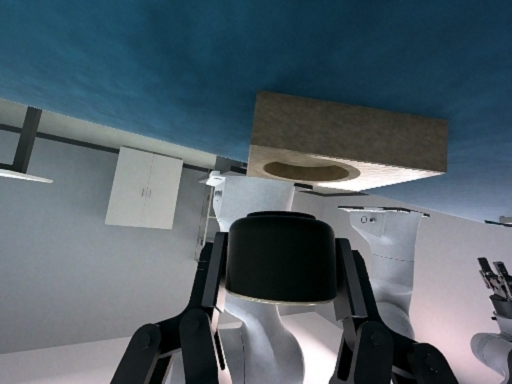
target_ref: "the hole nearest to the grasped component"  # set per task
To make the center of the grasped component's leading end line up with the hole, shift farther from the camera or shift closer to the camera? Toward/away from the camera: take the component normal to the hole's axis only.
farther

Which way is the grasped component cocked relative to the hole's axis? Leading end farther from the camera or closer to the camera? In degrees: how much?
farther, 8 degrees
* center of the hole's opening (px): [303, 172]
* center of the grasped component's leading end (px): [280, 217]
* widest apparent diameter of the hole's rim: 87 px
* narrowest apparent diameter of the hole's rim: 20 px
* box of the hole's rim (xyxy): [262, 160, 349, 181]
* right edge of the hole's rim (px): [348, 176]
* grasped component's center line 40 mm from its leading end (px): [279, 291]
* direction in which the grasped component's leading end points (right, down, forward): [0.05, -0.96, 0.27]
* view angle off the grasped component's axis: 81 degrees
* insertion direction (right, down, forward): [0.12, -0.99, 0.11]
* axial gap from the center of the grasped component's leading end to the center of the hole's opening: 35.0 mm
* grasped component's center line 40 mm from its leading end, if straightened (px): [272, 287]
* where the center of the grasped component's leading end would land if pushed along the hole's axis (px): [286, 159]
